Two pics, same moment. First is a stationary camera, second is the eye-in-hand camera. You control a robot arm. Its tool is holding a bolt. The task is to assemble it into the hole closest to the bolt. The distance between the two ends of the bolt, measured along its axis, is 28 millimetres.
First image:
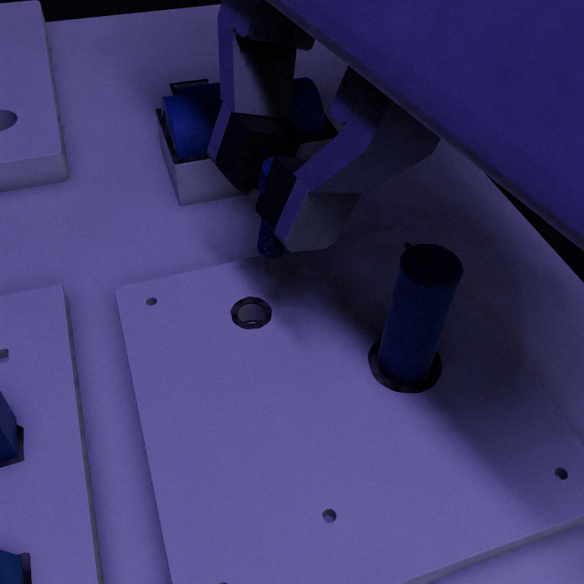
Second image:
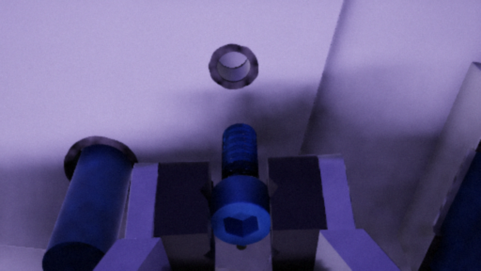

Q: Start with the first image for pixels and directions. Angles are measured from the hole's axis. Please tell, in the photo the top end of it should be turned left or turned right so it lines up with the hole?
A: left
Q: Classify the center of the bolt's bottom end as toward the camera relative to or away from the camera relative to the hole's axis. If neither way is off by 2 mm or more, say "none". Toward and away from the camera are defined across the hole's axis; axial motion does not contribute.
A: away
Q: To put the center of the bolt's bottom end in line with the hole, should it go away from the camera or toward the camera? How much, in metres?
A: toward, 0.0035 m
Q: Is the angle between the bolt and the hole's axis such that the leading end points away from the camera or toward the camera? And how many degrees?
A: toward, 2°
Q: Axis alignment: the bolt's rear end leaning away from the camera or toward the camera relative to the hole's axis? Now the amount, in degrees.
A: away, 2°
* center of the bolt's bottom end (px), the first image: (270, 250)
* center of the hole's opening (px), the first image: (251, 312)
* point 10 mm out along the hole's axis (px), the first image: (250, 291)
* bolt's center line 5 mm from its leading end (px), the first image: (272, 236)
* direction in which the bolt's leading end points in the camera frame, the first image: [-0.17, 0.69, 0.70]
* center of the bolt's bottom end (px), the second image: (239, 135)
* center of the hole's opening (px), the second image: (233, 67)
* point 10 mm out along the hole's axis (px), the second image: (235, 83)
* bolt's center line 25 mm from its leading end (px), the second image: (241, 213)
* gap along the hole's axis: 0.0237 m
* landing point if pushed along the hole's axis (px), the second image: (235, 90)
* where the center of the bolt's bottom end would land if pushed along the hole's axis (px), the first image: (269, 304)
